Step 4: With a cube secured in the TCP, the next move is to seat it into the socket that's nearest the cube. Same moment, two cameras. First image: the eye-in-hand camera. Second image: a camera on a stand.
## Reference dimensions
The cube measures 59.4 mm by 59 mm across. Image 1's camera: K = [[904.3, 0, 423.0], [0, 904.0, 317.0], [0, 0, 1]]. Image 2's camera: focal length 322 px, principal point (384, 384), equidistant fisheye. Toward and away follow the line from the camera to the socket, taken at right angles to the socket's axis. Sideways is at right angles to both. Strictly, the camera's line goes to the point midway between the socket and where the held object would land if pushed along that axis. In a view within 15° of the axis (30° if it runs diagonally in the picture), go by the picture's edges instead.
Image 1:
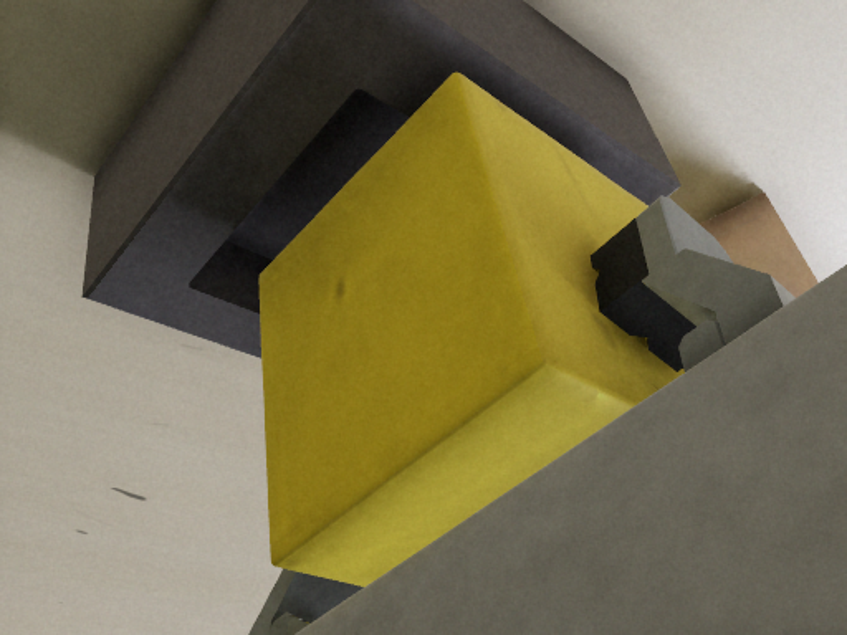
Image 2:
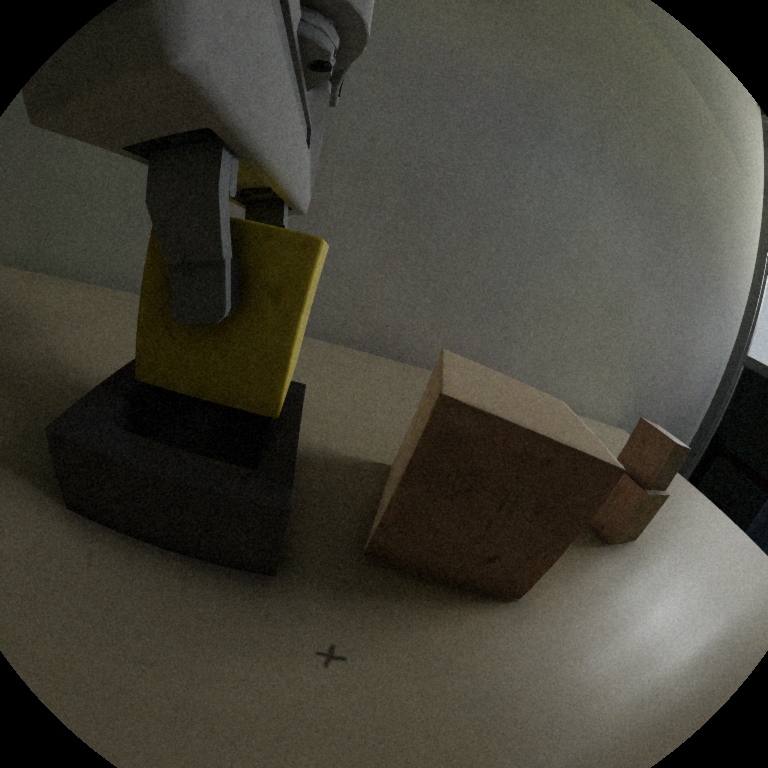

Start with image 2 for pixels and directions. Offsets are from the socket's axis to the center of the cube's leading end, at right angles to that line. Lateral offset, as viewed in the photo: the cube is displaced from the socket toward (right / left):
Right
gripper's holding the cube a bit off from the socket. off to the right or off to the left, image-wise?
to the right
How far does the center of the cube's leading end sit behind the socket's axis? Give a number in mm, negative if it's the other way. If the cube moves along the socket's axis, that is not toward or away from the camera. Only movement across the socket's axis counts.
14.9
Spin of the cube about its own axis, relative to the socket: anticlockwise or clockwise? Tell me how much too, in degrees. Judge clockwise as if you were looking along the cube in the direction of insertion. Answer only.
1 degree clockwise
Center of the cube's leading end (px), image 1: (462, 244)
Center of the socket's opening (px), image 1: (385, 252)
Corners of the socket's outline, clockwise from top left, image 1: (357, 86), (581, 218), (405, 368), (186, 286)
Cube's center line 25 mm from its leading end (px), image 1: (486, 338)
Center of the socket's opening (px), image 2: (199, 404)
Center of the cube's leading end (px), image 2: (225, 371)
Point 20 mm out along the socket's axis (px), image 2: (204, 359)
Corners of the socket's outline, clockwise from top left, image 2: (98, 420), (166, 361), (279, 392), (256, 470)
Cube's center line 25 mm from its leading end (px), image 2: (234, 316)
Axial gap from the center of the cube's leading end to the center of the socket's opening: 9.5 mm
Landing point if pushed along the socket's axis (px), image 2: (222, 390)
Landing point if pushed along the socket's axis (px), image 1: (454, 212)
